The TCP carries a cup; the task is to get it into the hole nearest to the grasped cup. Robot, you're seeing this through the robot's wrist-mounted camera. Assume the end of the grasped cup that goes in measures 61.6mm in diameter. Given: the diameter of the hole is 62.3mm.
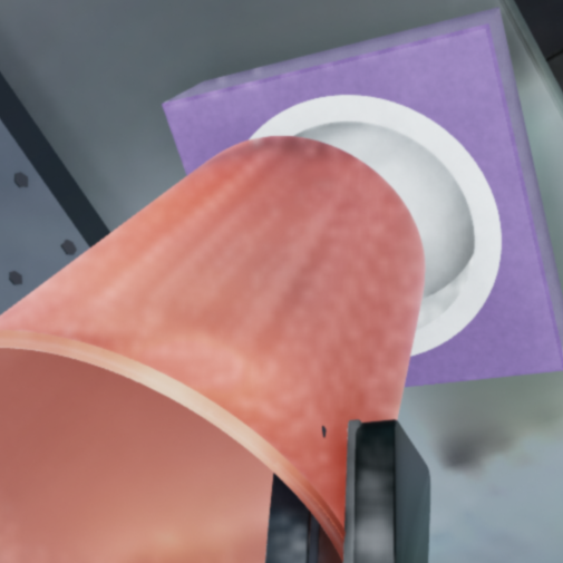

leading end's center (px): (306, 242)
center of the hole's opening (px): (356, 235)
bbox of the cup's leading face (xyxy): [195, 132, 425, 338]
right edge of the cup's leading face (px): (426, 260)
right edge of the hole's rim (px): (474, 247)
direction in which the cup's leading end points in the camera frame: [0.30, -0.51, 0.80]
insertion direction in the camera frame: [0.25, -0.35, 0.90]
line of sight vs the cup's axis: 40 degrees
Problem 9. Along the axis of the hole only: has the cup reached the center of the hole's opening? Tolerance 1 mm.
no
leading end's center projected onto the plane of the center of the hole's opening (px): (339, 199)
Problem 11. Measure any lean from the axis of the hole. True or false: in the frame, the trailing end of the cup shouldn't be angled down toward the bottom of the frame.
True
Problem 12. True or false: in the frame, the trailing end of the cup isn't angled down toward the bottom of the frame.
False
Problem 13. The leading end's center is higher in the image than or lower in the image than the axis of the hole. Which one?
higher
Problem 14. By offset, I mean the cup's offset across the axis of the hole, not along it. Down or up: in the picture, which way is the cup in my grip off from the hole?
up
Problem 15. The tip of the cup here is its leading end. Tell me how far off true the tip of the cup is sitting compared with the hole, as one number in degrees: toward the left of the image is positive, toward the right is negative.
-4°
